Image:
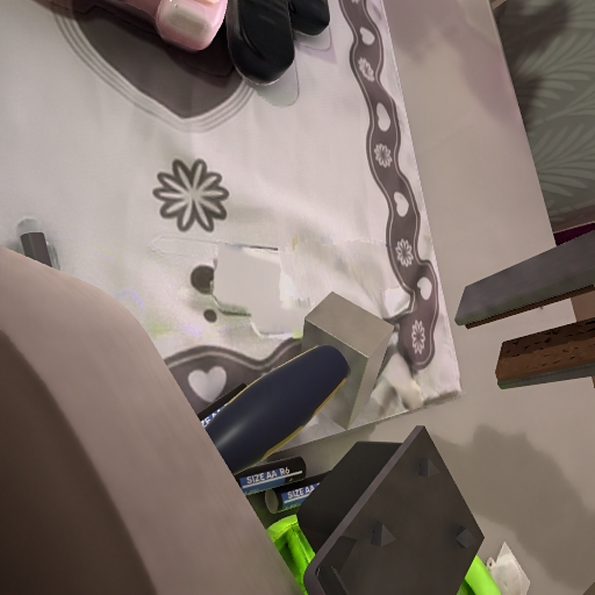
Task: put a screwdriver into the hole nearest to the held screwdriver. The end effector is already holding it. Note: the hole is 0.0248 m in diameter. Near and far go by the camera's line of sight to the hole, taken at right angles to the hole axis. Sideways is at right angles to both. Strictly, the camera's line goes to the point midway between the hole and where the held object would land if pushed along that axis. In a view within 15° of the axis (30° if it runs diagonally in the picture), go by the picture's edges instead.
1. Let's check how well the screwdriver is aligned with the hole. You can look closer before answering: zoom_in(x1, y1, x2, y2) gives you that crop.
zoom_in(160, 240, 440, 520)
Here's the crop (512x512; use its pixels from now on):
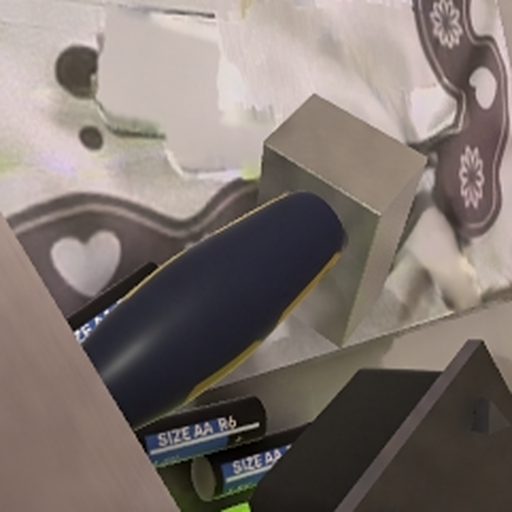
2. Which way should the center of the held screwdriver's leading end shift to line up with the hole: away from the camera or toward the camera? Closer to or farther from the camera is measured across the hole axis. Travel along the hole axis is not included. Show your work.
Leading end at (319, 220), hole at (312, 223)
Gap along the axis ≈ 9.5 mm
Pushed straight in, it lands at (338, 198)
Its miss has a component of 35.8 px toward the camera
Scale that way ≈ 1.92 px/mm
Offset = 35.8 / 1.92 = 18.6 mm
Answer: away
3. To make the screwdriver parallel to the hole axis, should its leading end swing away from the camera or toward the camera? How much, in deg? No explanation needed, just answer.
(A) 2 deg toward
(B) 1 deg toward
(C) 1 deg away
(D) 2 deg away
A
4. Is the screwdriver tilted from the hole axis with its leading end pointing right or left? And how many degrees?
right, 9 deg
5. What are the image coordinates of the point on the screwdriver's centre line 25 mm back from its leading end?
(255, 270)
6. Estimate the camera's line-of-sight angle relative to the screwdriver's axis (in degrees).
56 deg
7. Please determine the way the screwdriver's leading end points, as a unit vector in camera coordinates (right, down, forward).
[0.70, -0.43, 0.57]
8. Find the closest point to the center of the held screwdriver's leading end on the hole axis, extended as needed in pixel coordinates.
(294, 243)
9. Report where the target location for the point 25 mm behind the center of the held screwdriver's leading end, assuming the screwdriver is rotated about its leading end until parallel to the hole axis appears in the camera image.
(265, 282)
